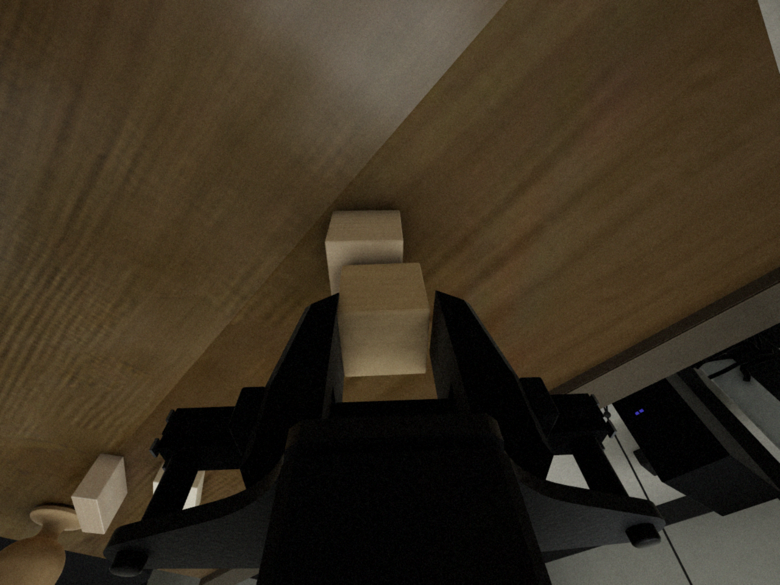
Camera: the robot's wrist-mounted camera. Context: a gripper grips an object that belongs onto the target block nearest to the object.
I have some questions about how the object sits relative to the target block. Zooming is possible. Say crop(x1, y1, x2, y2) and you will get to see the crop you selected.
crop(260, 180, 470, 390)
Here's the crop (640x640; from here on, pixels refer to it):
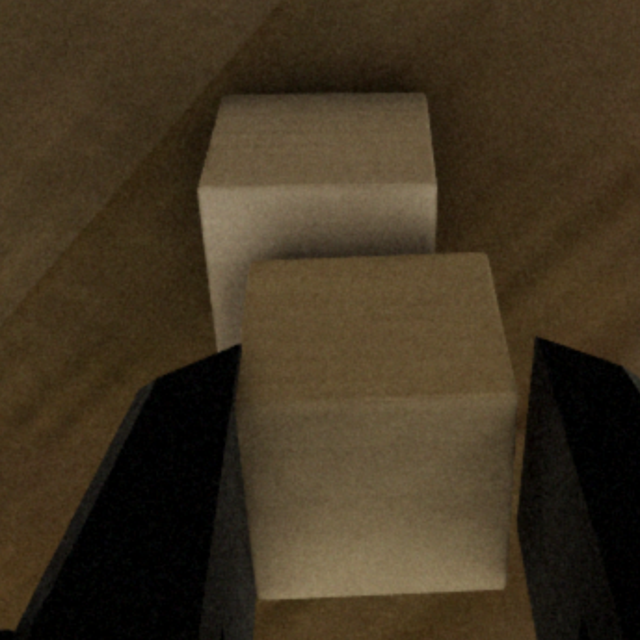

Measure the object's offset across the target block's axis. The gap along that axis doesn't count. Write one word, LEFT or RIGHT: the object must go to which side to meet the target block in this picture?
LEFT

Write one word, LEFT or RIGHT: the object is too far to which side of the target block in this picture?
RIGHT

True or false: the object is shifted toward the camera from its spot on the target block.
False

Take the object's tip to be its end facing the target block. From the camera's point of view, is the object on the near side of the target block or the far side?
The far side.
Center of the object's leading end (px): (372, 350)

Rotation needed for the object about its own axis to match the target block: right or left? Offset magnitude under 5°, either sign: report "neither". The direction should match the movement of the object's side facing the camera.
neither
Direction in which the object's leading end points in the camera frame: [-0.04, -0.58, 0.82]
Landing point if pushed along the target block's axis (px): (372, 335)
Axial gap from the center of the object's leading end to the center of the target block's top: 3.2 mm
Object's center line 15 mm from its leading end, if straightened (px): (373, 428)

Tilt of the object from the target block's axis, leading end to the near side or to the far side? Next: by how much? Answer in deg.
0.9° to the far side
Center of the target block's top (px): (322, 288)
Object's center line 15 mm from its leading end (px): (375, 426)
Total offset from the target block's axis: 9.5 mm
